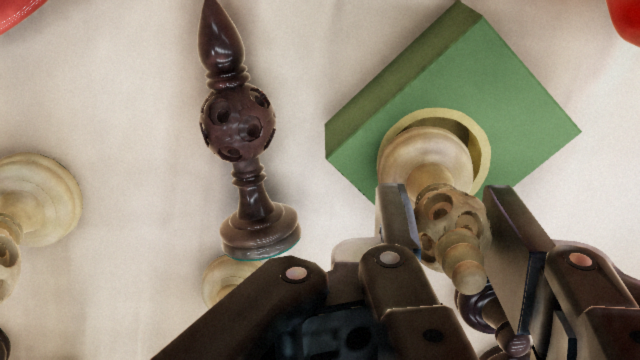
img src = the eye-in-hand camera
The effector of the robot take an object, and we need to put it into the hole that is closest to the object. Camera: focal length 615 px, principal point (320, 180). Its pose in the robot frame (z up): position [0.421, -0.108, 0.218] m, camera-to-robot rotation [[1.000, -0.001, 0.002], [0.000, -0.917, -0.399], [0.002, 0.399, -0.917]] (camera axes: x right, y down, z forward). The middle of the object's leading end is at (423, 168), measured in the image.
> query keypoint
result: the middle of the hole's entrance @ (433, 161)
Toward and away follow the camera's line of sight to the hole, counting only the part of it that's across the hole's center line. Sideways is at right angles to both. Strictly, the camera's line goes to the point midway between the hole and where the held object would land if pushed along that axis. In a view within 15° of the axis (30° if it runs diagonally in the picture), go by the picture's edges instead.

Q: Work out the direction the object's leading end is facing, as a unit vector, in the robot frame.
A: [0.00, 0.01, -1.00]
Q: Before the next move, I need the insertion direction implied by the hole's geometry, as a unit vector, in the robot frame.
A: [0.00, 0.00, -1.00]
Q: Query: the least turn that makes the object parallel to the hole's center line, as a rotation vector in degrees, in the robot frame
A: [0, 0, 0]
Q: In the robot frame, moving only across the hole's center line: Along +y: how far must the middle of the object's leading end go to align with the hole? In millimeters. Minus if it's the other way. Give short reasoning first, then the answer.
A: Move right ≈ 3.8 mm, along [0.90, 0.43, 0.00]
Move to the far side ≈ 0.5 mm, along [0.43, -0.90, 0.00]
y: 3.8 × 0.43 + 0.5 × -0.9 = 1.2 mm
Answer: 1.2
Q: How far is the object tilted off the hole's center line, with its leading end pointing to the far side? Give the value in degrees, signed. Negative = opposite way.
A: 0
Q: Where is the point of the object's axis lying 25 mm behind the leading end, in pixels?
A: (437, 203)
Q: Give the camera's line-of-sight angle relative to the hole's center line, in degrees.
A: 24°
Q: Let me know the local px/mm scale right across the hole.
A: 3.2
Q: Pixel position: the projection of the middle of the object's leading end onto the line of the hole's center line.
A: (435, 165)
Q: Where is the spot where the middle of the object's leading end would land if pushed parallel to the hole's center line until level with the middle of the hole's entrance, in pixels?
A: (422, 165)
